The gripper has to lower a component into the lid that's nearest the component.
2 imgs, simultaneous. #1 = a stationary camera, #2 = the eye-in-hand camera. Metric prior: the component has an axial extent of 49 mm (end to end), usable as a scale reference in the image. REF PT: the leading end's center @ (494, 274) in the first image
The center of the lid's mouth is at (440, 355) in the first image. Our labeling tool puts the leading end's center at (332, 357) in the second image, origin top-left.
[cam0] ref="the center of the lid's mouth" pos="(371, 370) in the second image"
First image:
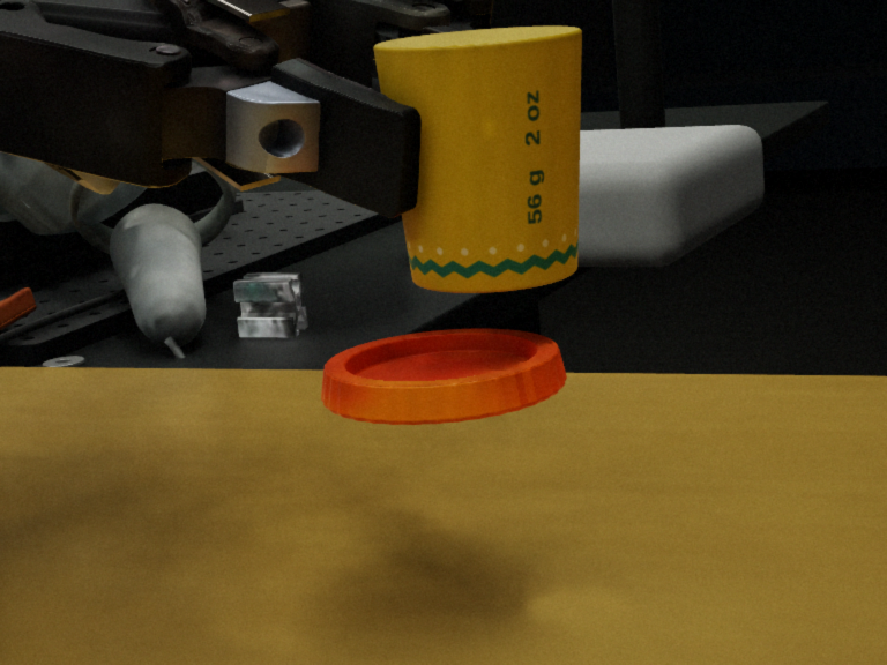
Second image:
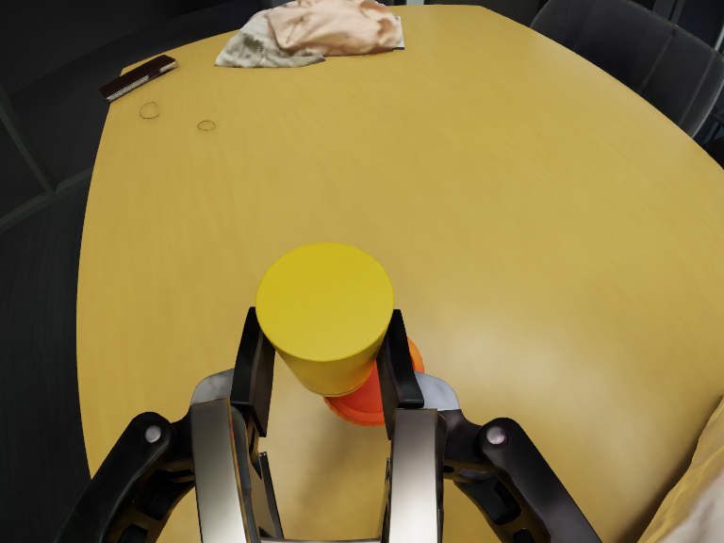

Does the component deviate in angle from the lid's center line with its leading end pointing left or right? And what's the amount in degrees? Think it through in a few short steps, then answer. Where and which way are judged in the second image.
Leading end at (332, 357)
30 mm back along its center line: (327, 324)
If it were straight, that would be at (326, 326)
The difference has a component of 1.4 px right
At about 2.92 px/mm, that's 1.4 / 2.92 = 0.5 mm
Its top leans asin(0.5 / 30) = 1° that way, so its leading end points left
Final answer: 1° left
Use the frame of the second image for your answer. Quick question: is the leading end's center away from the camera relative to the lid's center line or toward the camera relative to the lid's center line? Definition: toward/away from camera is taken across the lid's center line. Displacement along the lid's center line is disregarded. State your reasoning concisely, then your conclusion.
The second image: leading end at (332, 357), lid at (371, 370)
The first image: leading end at (494, 274), lid at (440, 355)
Let g be the gap along the axis, d the offset away from the second image's camera, and s the offset to the right in the second image
s ≈ -16.5 mm
In the second image it looks 3.6 mm out along the axis: 0.32 g + 0.93 d + 0.15 s = 3.6
In the first image it looks 15.8 mm out along the axis: 0.97 g - 0.16 d - 0.17 s = 15.8
Solving: g = 13.7 mm, d = 1.8 mm
Final answer: Away
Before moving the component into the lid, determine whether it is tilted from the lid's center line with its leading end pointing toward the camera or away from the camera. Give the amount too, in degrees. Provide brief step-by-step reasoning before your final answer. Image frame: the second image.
If it were straight, the component would be seen about 21° from end-on
It's seen about 22° from end-on
Its top leans 22 - 21 = 1° away from the camera, so its leading end points toward the camera
Final answer: 1° toward
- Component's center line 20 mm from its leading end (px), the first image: (487, 179)
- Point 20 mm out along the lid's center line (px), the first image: (432, 259)
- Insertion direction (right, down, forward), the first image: [0.09, 0.97, 0.22]
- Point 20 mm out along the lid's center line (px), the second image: (372, 354)
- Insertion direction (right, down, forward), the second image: [0.00, 0.57, 0.82]
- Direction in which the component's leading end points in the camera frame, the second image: [-0.02, 0.59, 0.81]
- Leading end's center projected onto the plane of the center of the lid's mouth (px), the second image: (334, 368)
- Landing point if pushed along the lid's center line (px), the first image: (500, 338)
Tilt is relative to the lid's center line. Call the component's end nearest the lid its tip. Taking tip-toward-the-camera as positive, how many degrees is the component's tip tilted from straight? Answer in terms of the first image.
-2 degrees
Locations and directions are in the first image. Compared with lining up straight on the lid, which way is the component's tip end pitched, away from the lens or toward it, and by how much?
Away from the lens, 2°
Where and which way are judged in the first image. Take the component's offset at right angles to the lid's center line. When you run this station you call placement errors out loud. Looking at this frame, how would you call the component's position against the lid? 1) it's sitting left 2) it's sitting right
2
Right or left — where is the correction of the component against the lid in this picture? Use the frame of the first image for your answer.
Left
